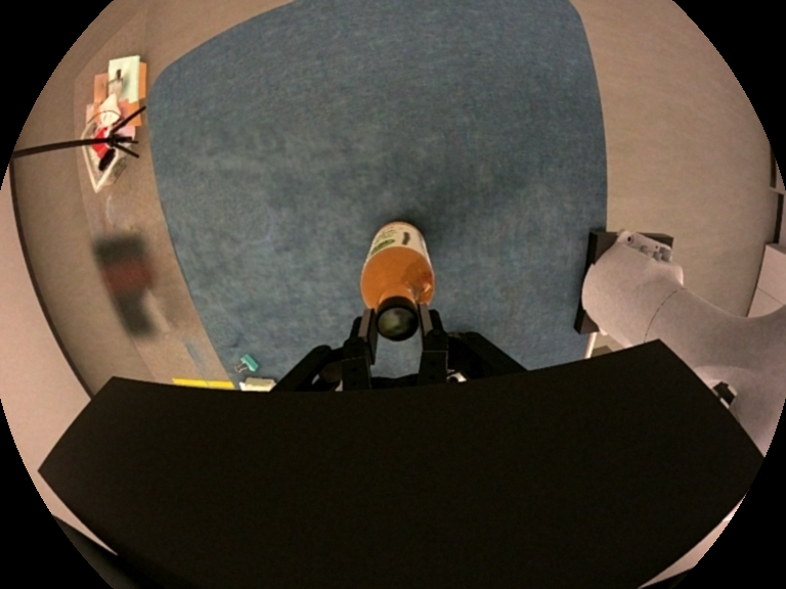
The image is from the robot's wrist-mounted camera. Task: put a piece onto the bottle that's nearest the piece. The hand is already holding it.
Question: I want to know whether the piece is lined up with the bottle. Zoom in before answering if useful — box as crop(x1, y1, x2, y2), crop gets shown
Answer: crop(330, 260, 440, 370)
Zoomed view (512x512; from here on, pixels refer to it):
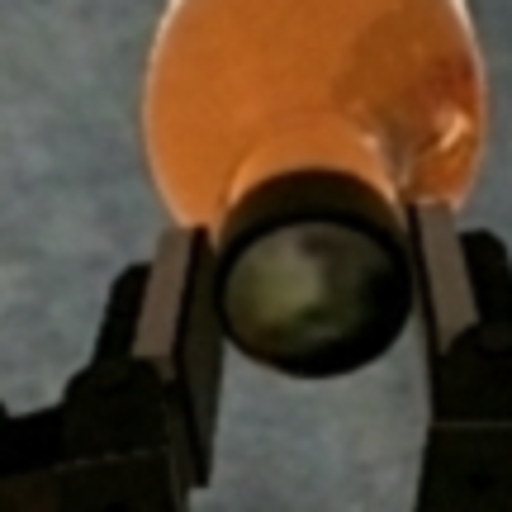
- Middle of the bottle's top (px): (310, 236)
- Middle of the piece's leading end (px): (312, 251)
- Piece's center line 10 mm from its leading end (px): (311, 284)
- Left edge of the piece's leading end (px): (215, 247)
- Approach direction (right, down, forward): [0.03, -0.42, 0.91]
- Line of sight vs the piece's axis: 30°
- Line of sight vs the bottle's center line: 28°
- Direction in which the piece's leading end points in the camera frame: [0.03, -0.43, 0.90]
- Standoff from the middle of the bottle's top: 2 mm
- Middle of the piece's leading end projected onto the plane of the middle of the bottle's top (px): (312, 245)
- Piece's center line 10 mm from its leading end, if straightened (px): (311, 283)

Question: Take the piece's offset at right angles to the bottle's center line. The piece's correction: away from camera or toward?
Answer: Toward the camera.

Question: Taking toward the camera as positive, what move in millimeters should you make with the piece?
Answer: 2 mm

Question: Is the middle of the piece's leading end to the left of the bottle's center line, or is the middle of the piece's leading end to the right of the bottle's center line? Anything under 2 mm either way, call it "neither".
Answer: neither

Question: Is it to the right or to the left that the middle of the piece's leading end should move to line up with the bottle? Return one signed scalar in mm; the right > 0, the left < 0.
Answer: 0
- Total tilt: 1°
